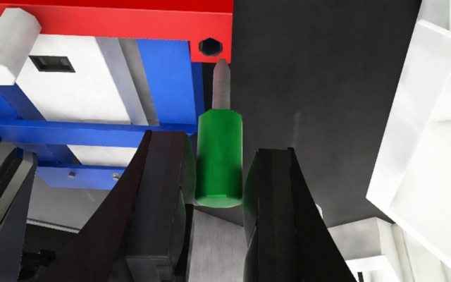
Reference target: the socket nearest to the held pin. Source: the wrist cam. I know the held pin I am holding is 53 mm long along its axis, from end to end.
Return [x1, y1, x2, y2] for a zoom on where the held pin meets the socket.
[120, 0, 290, 170]
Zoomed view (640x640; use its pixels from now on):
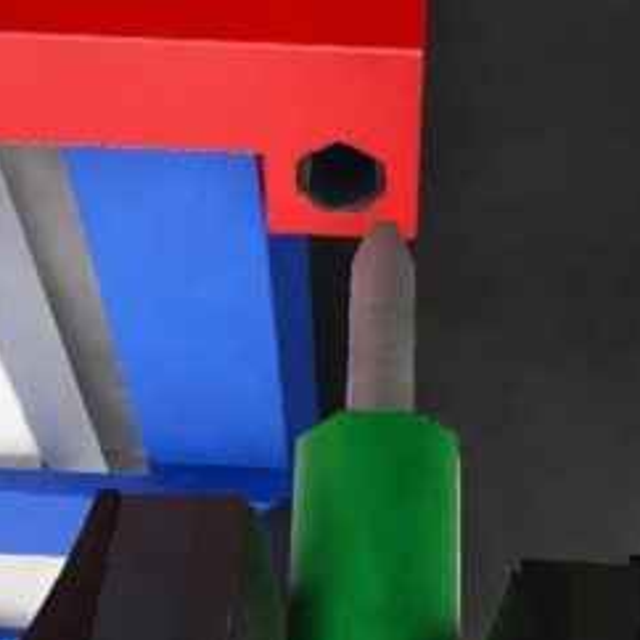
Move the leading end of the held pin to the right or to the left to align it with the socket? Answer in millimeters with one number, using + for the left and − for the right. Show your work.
Leading end at [383, 225], socket at [340, 181]
Gap along the axis ≈ 8.9 mm
Pushed straight in, it lands at [387, 161]
Its miss has a component of 45.5 px to the right
Scale that way ≈ 9.77 px/mm
Offset = 45.5 / 9.77 = 4.7 mm
=> 4.7
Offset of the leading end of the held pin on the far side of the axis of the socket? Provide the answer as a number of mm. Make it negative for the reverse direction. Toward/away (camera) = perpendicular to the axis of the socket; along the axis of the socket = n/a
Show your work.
Leading end at [383, 225], socket at [340, 181]
Gap along the axis ≈ 8.9 mm
Pushed straight in, it lands at [387, 161]
Its miss has a component of 23.3 px nearer to the camera
Scale that way ≈ 7.52 px/mm
Offset = 23.3 / 7.52 = 3.1 mm
=> -3.1
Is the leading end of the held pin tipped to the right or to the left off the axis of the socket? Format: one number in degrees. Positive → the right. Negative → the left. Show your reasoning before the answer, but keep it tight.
Leading end at [383, 225]
30 mm back along its center line: [378, 504]
If it were straight, that would be at [367, 481]
The difference has a component of 13.0 px to the right
At about 11.57 px/mm, that's 13.0 / 11.57 = 1.1 mm
Its rear end leans asin(1.1 / 30) = 2° that way, so its leading end points to the left
=> -2
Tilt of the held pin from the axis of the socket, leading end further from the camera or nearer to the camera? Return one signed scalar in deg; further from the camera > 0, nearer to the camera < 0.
-7
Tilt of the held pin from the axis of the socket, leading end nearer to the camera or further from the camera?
Nearer
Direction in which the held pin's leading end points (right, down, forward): [0.01, -0.91, 0.41]
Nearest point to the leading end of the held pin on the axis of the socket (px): [335, 244]
